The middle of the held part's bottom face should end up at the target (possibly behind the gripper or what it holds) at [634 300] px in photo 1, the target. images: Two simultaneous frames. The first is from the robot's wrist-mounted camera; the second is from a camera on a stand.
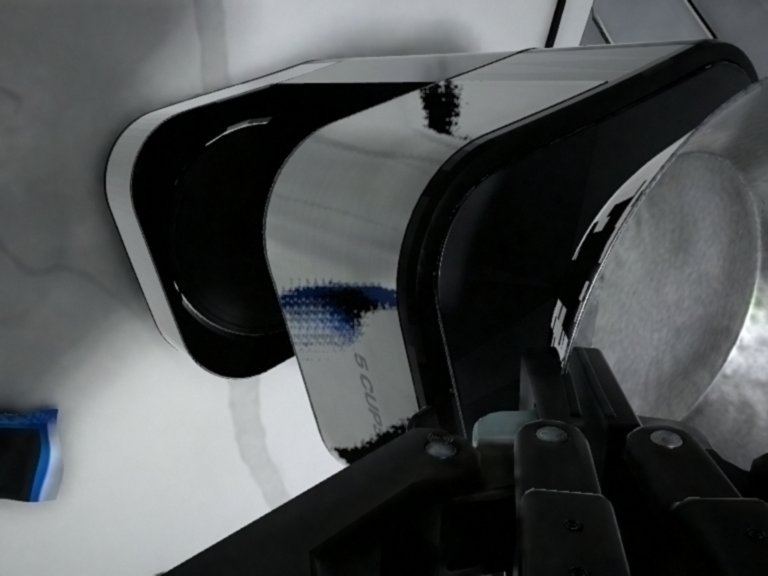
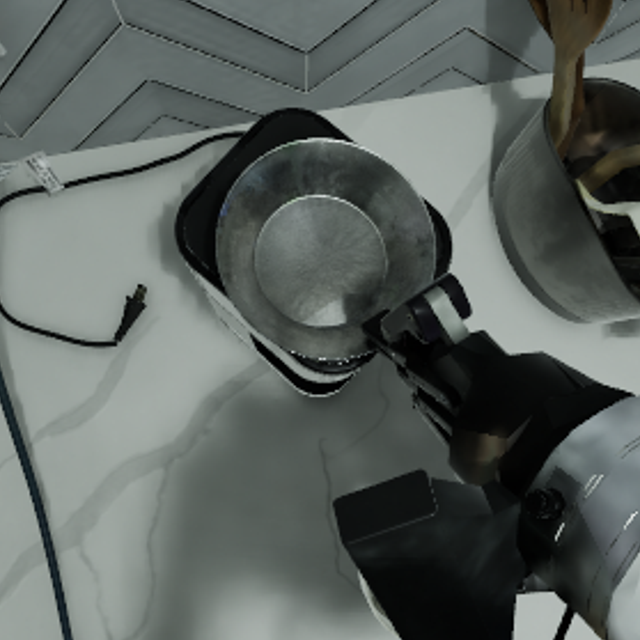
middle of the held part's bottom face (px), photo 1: (656, 306)
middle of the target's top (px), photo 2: (312, 241)
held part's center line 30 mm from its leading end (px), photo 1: (759, 345)
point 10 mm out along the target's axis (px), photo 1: (662, 307)
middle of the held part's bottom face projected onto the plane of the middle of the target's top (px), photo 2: (320, 271)
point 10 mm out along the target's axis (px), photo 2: (312, 236)
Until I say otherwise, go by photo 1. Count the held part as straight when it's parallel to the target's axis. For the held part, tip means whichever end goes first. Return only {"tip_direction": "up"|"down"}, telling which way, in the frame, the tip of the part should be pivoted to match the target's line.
{"tip_direction": "down"}
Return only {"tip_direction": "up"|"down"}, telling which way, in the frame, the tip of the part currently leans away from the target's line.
{"tip_direction": "up"}
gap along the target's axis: 21 mm
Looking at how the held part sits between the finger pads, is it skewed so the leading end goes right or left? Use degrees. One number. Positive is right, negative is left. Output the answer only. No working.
-38.2
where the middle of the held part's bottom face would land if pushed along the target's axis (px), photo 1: (595, 291)
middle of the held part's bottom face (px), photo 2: (320, 262)
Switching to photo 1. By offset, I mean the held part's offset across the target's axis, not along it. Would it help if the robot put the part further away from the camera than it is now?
Yes
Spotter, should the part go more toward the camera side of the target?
No
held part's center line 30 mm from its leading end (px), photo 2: (327, 247)
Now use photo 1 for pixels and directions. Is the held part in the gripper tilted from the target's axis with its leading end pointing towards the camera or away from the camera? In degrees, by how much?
away, 0.4°
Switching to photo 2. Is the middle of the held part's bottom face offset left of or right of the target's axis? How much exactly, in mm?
right, 6 mm
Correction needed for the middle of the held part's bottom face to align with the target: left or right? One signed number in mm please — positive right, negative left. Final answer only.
-6
